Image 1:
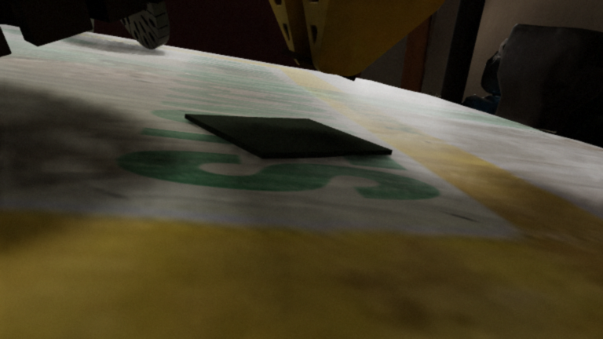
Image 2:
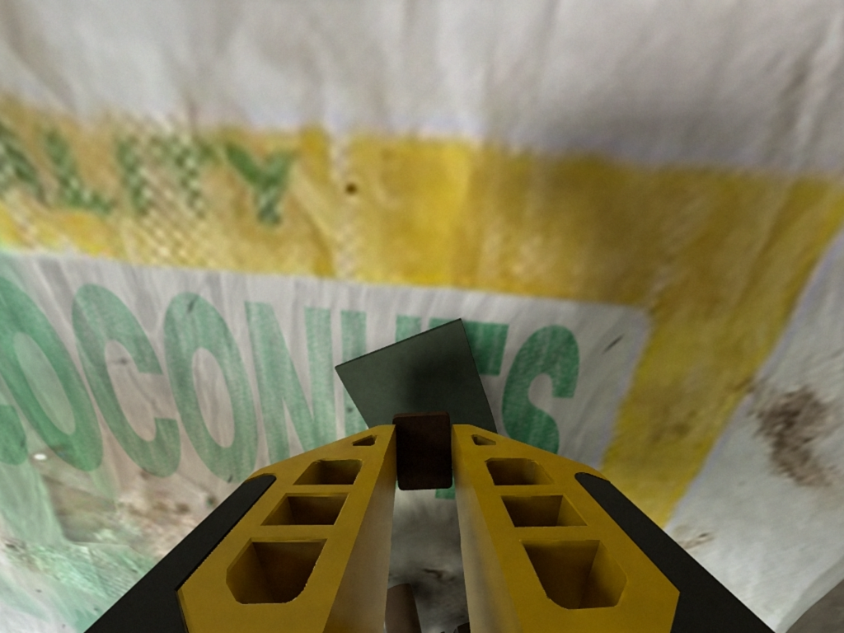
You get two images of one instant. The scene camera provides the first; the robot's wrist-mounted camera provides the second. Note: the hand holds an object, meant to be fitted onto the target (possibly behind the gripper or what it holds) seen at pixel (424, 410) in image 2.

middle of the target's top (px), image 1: (290, 132)
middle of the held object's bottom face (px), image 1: (317, 67)
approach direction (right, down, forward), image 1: [-0.17, 0.94, 0.30]
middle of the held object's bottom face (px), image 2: (423, 449)
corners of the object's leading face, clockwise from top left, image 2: (392, 413), (449, 410), (452, 483), (398, 486)
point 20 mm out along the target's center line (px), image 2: (423, 453)
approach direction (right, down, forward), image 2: [0.02, -0.40, 0.92]
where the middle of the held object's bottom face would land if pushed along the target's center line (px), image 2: (424, 397)
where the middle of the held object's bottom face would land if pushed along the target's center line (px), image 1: (305, 133)
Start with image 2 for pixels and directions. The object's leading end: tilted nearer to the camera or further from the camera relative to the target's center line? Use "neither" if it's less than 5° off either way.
further
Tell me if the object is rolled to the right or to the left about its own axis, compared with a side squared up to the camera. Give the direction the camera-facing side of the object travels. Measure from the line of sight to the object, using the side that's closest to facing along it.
left
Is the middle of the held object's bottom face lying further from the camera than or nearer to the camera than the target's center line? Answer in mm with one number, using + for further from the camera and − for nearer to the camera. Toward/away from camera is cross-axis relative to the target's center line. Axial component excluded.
-5.8
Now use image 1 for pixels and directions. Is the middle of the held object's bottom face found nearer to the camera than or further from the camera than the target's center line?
further
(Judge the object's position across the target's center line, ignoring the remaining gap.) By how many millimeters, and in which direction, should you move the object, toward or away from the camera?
1.9 mm toward the camera
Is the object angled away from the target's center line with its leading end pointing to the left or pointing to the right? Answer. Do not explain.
left
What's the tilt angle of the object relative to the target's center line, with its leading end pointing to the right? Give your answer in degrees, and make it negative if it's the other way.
-10.2
